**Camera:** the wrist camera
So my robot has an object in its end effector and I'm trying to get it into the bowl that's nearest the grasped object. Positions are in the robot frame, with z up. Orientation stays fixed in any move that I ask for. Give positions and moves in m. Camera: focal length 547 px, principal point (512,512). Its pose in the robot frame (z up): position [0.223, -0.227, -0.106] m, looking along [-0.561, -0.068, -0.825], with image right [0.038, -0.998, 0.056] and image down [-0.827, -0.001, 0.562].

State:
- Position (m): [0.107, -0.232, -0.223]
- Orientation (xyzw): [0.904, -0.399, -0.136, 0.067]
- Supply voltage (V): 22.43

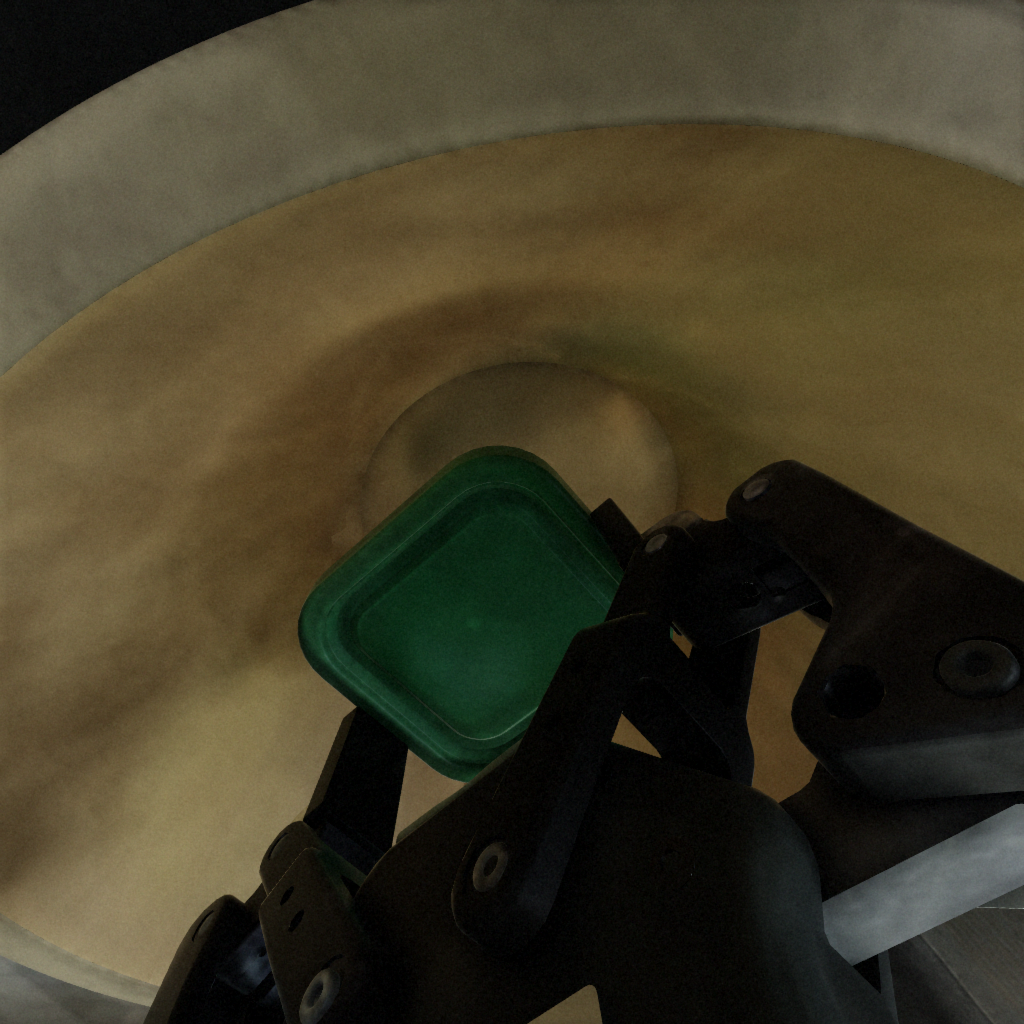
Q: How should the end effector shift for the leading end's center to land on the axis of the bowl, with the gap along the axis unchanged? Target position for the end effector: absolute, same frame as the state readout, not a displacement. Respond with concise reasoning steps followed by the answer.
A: Now at [0.107, -0.232, -0.223]
Move by [-0.027, -0.025, 0.000]
x: 0.107 - 0.027 = 0.080
y: -0.232 - 0.025 = -0.257
z: -0.223 + 0.000 = -0.223
=> [0.080, -0.257, -0.223]
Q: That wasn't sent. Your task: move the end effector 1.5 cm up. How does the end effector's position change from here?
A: [0.000, 0.000, 0.015]
